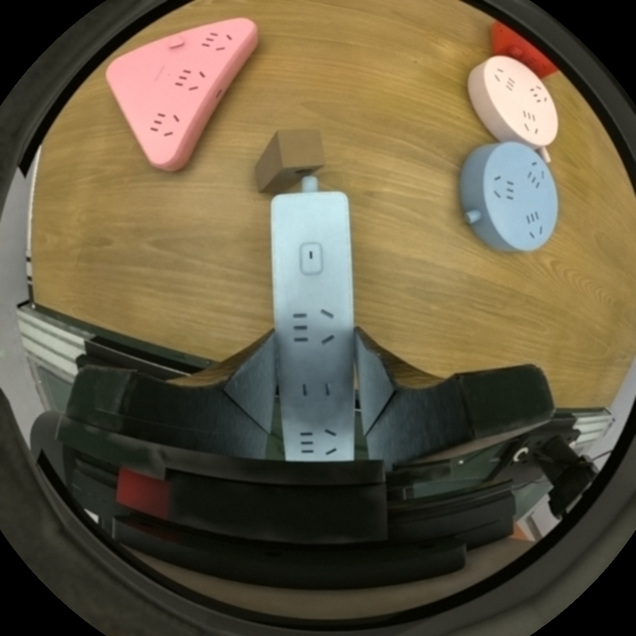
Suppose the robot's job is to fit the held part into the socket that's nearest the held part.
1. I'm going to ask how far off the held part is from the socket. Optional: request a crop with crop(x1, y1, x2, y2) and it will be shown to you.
crop(260, 130, 360, 230)
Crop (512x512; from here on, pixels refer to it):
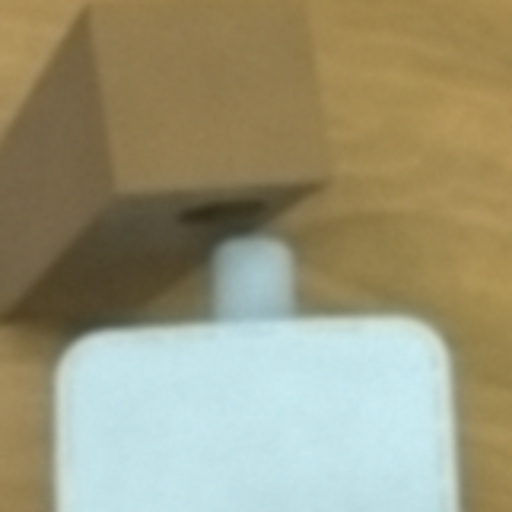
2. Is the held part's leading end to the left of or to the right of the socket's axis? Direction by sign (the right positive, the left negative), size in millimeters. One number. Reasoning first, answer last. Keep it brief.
Leading end at [251, 251], socket at [221, 211]
Gap along the axis ≈ 3.6 mm
Pushed straight in, it lands at [247, 223]
Its miss has a component of 23.6 px to the right
Scale that way ≈ 8.68 px/mm
Offset = 23.6 / 8.68 = 2.7 mm
Final answer: 2.7
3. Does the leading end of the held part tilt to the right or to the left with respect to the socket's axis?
Right
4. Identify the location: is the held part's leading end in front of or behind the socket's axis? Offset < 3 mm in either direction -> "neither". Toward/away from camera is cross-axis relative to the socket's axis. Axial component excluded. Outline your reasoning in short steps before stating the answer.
Leading end at [251, 251], socket at [221, 211]
Gap along the axis ≈ 3.6 mm
Pushed straight in, it lands at [247, 223]
Its miss has a component of 15.9 px away from the viewer
Scale that way ≈ 1.76 px/mm
Offset = 15.9 / 1.76 = 9.0 mm
Final answer: Behind
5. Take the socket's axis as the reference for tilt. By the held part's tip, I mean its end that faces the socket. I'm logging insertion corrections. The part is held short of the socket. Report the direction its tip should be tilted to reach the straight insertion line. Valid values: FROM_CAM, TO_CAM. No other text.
TO_CAM
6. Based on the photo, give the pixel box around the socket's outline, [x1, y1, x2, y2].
[174, 199, 267, 223]
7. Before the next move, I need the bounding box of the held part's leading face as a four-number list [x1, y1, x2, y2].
[211, 235, 291, 267]
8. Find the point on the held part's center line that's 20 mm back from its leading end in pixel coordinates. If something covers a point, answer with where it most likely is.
[256, 404]
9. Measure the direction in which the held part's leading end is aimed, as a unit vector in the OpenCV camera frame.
[-0.04, -1.00, -0.09]
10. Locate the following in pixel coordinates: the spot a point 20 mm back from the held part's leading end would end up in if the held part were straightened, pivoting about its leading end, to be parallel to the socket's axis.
[276, 410]
